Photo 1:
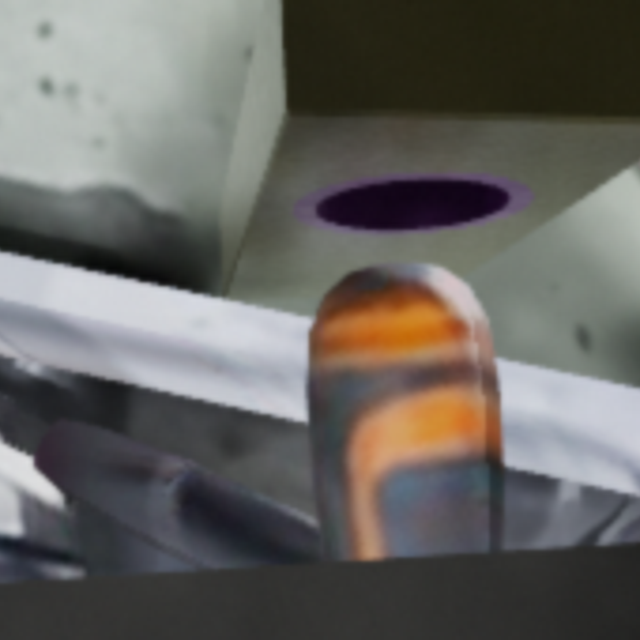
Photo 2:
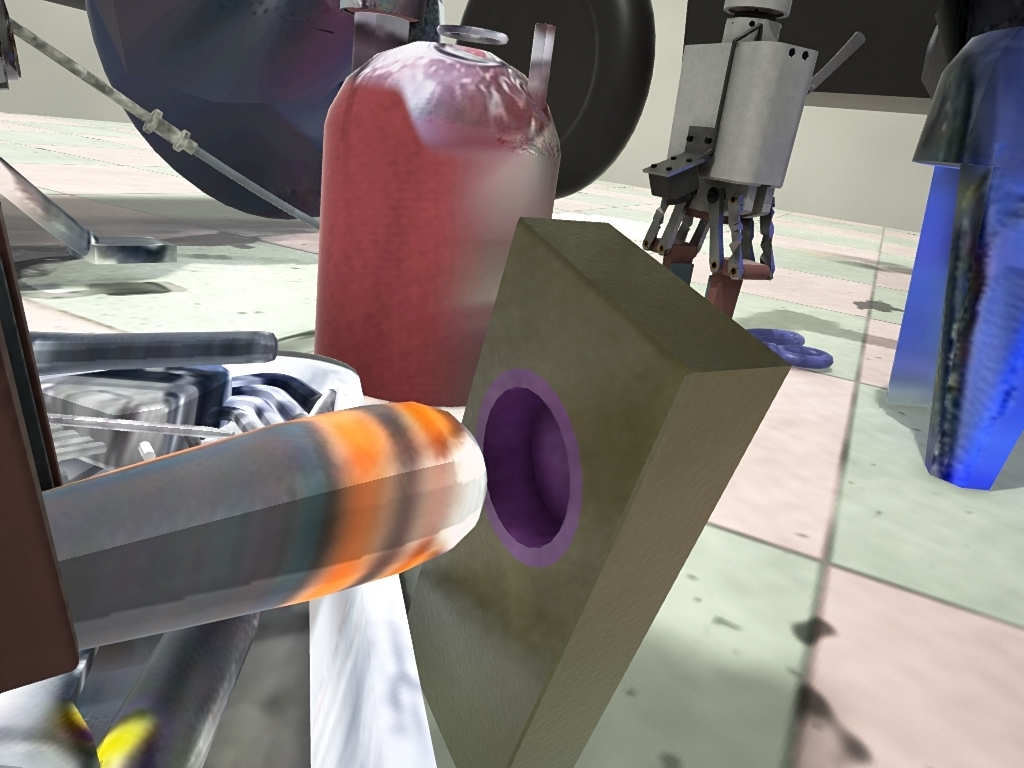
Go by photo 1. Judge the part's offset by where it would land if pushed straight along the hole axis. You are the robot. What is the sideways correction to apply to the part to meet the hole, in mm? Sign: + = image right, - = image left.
+3 mm
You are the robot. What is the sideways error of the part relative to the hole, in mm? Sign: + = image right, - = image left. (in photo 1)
-3 mm
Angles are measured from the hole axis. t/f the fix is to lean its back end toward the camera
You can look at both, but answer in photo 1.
true
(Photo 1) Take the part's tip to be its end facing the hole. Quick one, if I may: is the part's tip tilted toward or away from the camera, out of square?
Toward
